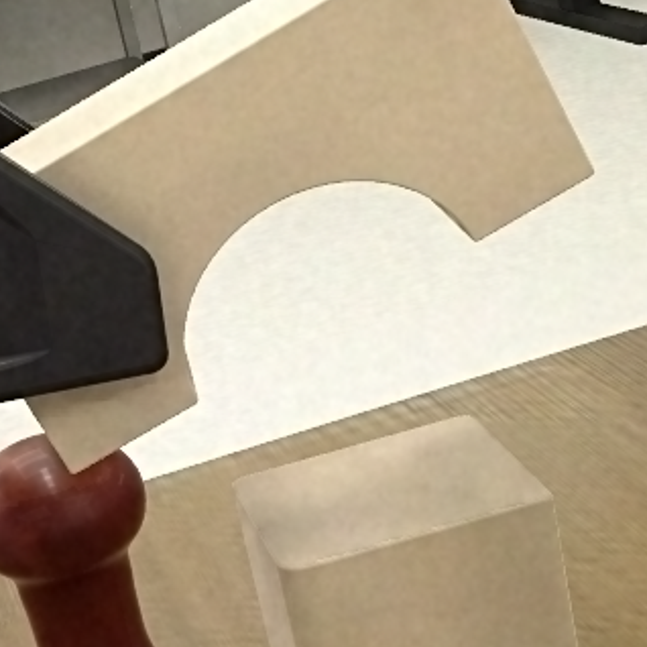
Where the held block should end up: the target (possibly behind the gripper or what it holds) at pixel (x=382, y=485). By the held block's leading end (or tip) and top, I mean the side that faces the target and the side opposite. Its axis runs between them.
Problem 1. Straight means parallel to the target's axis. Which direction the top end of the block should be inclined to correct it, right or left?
It should be inclined to the right.
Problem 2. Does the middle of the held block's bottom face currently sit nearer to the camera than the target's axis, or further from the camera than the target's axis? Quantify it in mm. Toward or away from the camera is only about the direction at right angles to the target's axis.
Further, 2.8 mm
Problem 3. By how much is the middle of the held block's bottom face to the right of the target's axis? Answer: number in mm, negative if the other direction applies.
-3.2
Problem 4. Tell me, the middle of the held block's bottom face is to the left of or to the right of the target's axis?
Left
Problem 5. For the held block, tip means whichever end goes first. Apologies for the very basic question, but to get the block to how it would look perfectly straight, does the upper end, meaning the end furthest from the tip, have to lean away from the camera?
No
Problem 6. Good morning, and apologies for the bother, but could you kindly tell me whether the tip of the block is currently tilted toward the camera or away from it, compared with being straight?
Toward
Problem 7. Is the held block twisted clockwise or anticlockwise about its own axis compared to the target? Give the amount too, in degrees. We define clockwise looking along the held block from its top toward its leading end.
Clockwise, 5 degrees
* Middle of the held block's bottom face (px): (312, 295)
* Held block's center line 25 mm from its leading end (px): (198, 95)
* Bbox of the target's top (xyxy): [228, 409, 554, 572]
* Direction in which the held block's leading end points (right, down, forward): [0.50, 0.81, 0.32]
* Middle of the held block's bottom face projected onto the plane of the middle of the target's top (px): (352, 482)
